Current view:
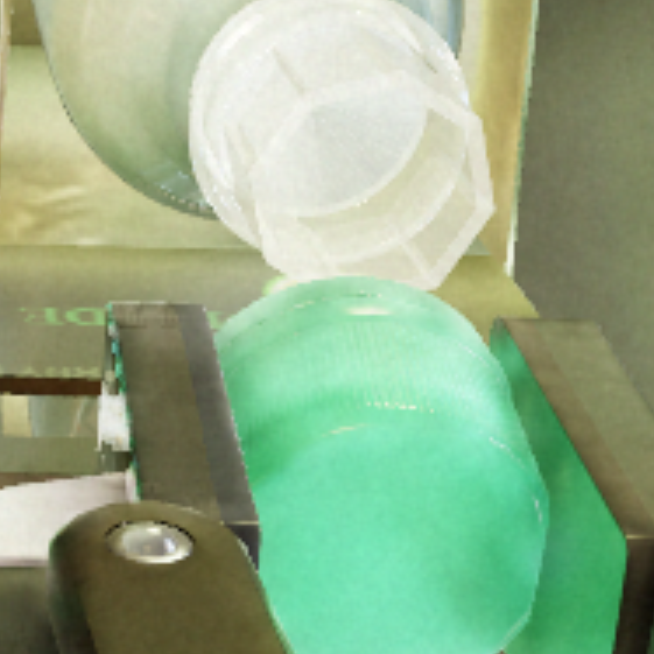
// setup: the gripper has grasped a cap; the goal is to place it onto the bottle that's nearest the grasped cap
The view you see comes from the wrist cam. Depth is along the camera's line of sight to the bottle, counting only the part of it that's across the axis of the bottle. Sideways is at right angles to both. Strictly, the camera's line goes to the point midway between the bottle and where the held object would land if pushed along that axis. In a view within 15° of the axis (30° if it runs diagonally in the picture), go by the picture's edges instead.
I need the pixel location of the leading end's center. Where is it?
(338,414)
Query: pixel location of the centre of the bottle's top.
(372,191)
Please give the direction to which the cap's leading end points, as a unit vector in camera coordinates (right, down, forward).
[0.03, -0.50, 0.87]
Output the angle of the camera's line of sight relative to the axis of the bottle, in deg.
21
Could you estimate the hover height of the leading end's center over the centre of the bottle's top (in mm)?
15.5
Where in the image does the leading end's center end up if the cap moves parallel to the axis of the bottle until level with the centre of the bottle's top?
(304,344)
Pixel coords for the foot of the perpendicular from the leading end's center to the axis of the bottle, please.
(412,250)
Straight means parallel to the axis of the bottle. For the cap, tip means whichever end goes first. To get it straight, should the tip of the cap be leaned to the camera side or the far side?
Lean it 7° to the far side.
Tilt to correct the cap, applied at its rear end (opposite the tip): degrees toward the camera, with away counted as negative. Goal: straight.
7°
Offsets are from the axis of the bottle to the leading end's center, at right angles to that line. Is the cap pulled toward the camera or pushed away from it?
pushed
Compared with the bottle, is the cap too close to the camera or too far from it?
Too far
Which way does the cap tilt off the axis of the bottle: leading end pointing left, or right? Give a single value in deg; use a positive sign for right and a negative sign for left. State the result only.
6
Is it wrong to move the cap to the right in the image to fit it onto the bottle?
No
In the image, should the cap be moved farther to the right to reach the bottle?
Yes
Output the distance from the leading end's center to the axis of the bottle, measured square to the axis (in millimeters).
14.5
